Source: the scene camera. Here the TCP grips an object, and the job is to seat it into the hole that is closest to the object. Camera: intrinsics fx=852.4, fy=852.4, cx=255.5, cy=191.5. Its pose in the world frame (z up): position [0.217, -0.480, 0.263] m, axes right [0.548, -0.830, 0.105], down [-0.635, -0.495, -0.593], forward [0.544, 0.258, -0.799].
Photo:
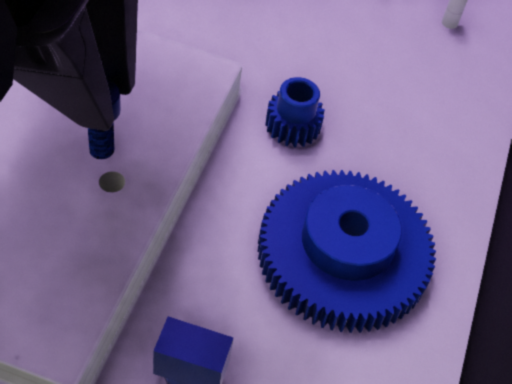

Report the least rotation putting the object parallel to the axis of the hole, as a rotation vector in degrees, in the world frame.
[0, 0, 0]
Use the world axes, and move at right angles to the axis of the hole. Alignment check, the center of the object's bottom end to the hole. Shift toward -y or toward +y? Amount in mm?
2.2 mm -y
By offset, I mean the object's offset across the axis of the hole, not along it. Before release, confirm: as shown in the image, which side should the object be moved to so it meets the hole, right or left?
Right
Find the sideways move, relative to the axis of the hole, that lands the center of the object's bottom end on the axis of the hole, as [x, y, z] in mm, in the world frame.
[1.7, -2.2, 0.0]
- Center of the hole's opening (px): [112, 181]
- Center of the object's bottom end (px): [102, 150]
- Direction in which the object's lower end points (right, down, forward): [-0.11, 0.59, 0.80]
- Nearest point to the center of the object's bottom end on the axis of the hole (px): [110, 150]
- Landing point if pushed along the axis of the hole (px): [104, 181]
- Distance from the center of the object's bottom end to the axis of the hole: 2.8 mm
